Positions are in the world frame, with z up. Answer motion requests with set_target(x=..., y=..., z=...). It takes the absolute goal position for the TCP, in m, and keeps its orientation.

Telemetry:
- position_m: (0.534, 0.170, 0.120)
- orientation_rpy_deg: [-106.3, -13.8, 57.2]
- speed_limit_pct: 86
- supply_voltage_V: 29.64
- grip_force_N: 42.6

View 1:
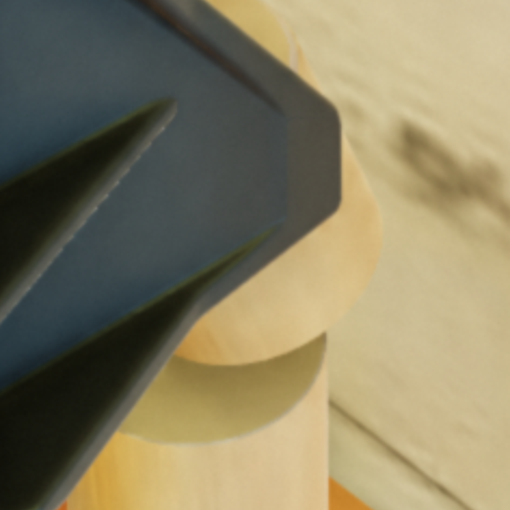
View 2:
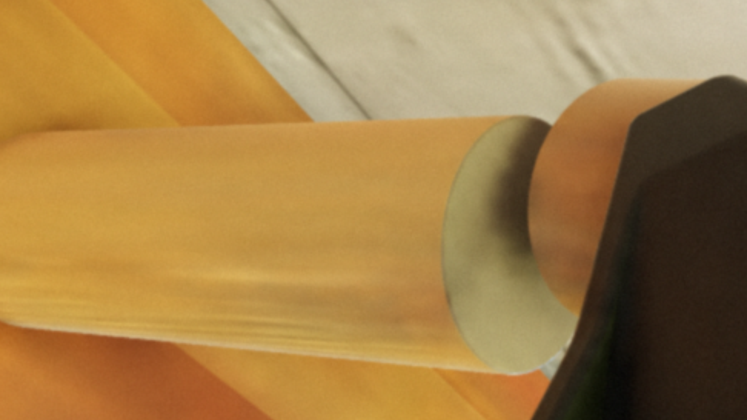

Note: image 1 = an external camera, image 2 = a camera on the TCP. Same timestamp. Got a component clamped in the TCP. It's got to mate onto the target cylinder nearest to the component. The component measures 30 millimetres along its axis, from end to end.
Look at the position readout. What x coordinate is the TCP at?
0.534 m

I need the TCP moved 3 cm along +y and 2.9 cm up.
set_target(x=0.534, y=0.200, z=0.149)
